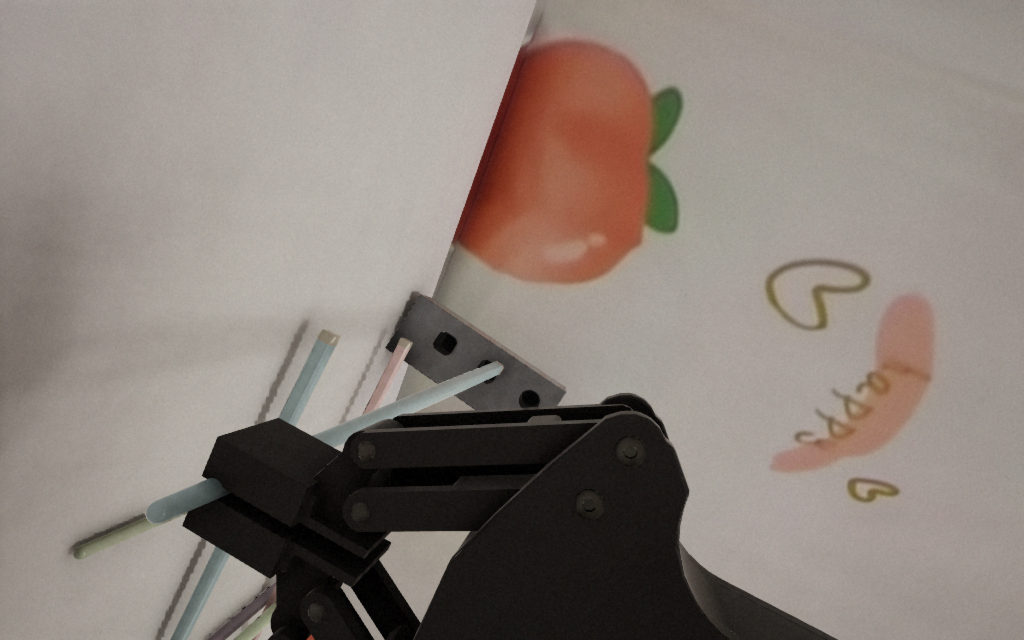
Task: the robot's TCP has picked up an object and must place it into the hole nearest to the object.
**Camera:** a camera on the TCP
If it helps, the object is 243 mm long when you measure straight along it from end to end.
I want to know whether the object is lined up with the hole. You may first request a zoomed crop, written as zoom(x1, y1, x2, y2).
zoom(440, 310, 540, 410)
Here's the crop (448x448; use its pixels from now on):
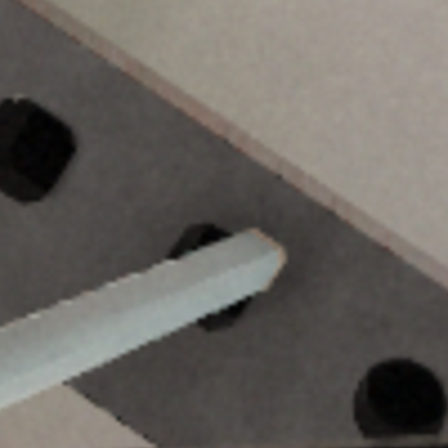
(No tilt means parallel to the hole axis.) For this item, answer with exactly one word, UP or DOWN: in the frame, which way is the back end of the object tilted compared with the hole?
DOWN
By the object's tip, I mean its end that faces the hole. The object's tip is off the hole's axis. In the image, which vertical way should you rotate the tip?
Down
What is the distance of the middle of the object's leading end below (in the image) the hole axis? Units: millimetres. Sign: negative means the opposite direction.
-3
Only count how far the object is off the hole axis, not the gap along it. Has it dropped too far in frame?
No
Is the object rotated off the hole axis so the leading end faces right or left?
right
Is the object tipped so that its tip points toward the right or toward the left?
Its tip points toward the right.
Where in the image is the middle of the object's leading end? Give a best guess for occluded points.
(257,258)
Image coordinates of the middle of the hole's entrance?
(209,277)
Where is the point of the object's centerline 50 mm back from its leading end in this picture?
(159,300)
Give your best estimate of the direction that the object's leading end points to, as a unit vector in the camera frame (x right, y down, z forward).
[0.19, -0.01, 0.98]
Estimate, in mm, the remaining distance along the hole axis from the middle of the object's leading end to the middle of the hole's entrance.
Hard to tell when looking along the axis: roughly 0 to 11 mm. A look from the side would settle it.
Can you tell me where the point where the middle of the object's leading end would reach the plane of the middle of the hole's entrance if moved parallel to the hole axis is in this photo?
(262,256)
